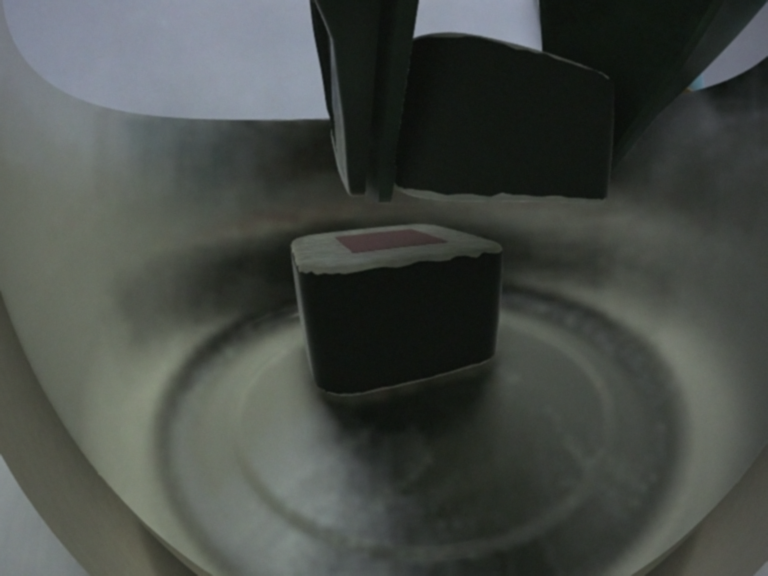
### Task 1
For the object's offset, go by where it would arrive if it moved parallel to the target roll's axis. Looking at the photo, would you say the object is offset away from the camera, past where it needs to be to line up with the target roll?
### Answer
No
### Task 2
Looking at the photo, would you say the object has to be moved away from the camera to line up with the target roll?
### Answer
Yes
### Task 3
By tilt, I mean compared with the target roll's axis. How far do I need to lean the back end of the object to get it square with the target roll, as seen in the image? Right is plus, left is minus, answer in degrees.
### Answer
-3°
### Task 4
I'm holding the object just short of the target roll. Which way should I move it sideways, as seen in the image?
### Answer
Left.
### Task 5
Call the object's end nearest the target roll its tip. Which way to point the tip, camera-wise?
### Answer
Toward the camera.
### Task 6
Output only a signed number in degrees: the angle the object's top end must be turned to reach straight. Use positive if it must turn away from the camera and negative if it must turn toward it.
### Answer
5
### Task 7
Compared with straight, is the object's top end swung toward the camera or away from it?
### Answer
The top end is swung toward the camera.
